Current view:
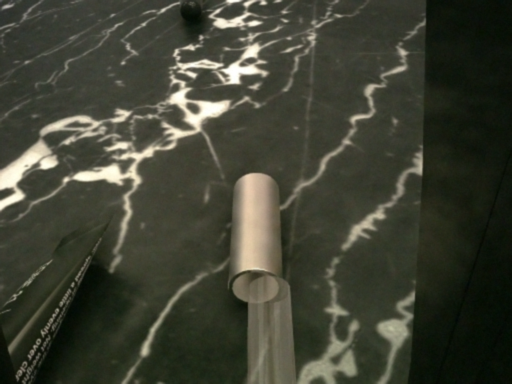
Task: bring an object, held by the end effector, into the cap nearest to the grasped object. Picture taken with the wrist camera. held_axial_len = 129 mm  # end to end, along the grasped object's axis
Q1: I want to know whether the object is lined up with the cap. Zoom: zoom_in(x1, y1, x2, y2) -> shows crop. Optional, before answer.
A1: zoom_in(150, 200, 330, 380)
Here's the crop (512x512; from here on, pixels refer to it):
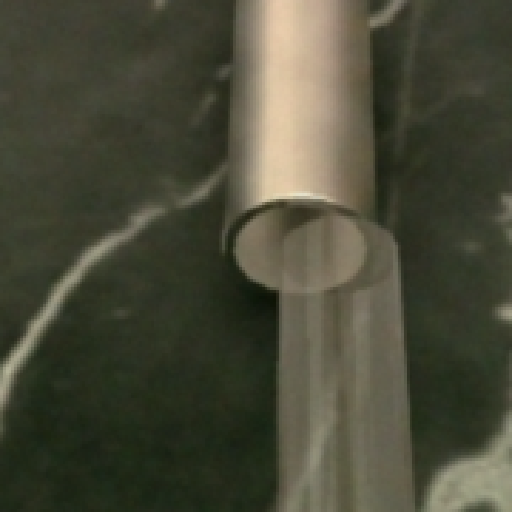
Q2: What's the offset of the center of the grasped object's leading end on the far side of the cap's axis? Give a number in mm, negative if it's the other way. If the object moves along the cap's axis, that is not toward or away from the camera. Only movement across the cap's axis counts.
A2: -2.5
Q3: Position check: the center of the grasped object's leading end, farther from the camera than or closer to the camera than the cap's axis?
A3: Closer
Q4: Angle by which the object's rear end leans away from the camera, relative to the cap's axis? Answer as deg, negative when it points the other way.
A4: 1
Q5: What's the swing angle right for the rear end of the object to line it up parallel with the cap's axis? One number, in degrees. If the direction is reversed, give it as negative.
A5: -1
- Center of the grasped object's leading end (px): (339, 255)
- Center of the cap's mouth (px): (300, 250)
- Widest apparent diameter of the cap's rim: 131 px
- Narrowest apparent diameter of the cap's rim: 87 px
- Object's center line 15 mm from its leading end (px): (342, 400)
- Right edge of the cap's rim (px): (367, 250)
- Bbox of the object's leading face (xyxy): [278, 215, 398, 293]
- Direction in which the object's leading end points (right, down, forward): [0.00, -0.66, 0.76]
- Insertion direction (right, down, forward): [0.01, -0.64, 0.77]
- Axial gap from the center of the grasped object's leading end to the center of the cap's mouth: 2.7 mm
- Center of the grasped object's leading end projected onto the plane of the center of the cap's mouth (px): (338, 231)
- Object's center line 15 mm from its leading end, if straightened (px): (341, 398)
